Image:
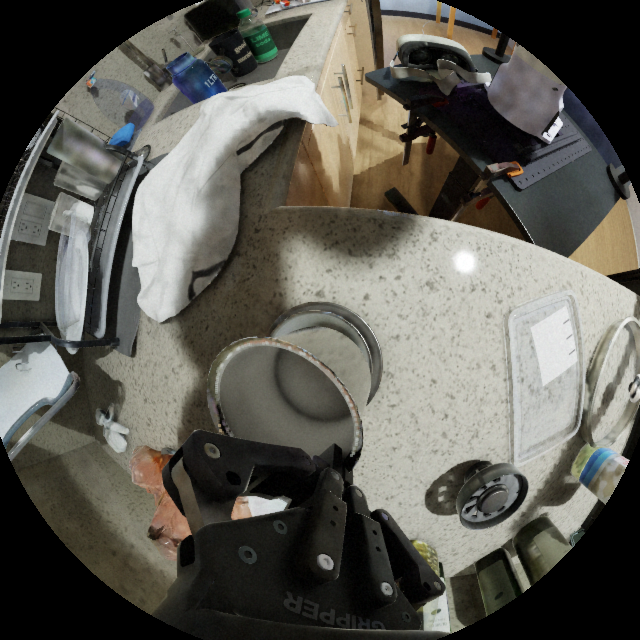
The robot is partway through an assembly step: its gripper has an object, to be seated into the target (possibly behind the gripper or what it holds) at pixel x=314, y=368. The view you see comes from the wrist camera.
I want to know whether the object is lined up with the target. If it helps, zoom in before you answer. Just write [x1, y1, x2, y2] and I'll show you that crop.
[160, 240, 400, 480]
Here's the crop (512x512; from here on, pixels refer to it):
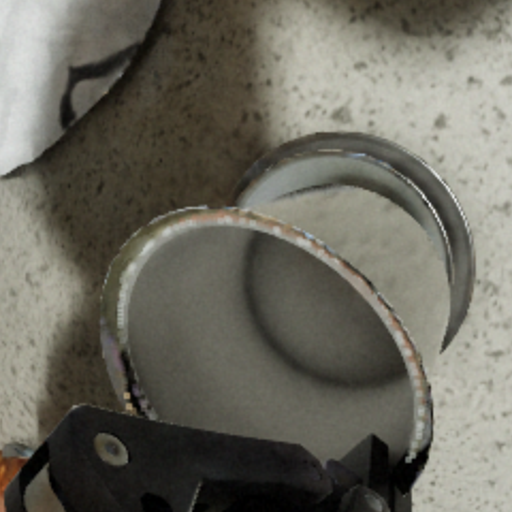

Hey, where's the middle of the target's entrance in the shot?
(328, 273)

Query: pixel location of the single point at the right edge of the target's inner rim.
(448, 277)

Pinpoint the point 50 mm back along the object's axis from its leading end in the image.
(287, 346)

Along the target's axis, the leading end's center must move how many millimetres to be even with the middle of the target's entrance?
Can't tell exactly from this far: roughly 20 to 44 mm. A closer look would help.

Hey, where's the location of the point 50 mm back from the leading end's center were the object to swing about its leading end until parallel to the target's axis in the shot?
(305, 329)

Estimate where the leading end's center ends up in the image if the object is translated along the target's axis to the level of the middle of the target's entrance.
(351, 280)

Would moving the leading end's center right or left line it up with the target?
left

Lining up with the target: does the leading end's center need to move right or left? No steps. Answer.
left

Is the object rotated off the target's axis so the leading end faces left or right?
right

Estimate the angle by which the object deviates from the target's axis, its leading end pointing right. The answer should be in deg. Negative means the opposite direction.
7

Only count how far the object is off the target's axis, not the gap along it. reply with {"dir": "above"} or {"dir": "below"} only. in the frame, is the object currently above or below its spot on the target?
{"dir": "below"}

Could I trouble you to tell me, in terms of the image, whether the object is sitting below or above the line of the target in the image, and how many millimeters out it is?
Below, 2.5 mm

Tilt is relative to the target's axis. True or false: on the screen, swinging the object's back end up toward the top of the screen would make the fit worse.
False
